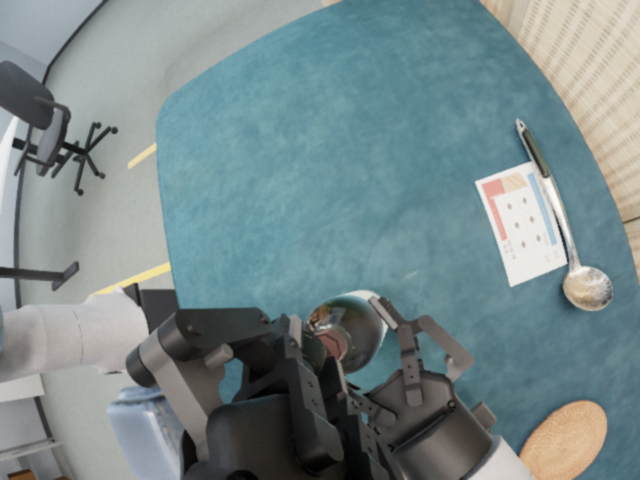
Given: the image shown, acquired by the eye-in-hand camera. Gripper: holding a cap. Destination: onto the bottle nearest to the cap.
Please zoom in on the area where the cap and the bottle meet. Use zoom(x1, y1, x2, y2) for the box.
zoom(270, 280, 370, 380)
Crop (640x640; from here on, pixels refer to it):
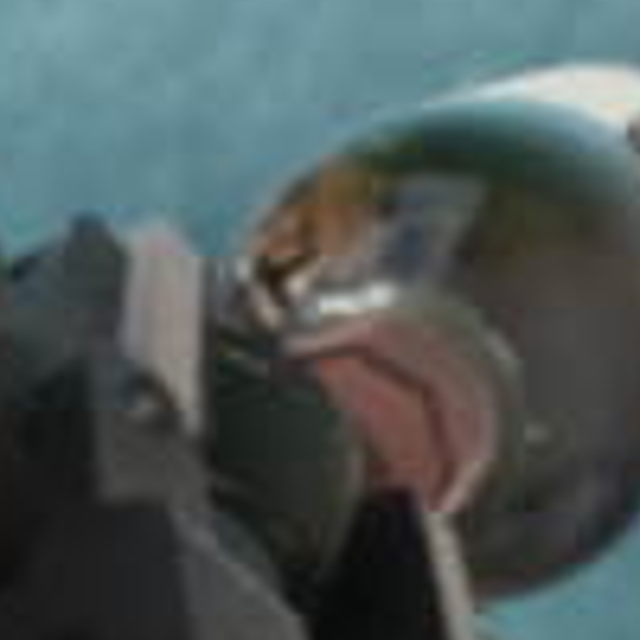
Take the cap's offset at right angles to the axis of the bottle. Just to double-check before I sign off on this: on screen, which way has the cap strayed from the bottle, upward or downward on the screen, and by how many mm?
Upward, 5 mm
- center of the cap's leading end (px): (208, 439)
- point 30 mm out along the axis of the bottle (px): (239, 534)
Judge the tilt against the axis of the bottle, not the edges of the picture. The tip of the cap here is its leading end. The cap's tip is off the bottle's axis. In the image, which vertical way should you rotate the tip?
Down
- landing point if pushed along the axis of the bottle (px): (266, 403)
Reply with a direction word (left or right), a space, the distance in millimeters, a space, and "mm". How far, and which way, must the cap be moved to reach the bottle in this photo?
right 8 mm
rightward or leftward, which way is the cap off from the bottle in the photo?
leftward
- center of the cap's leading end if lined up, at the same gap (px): (286, 497)
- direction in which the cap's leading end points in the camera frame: [0.23, -0.34, 0.91]
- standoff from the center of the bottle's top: 17 mm
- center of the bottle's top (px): (338, 456)
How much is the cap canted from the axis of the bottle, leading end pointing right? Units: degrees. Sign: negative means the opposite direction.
-2
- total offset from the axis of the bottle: 9 mm
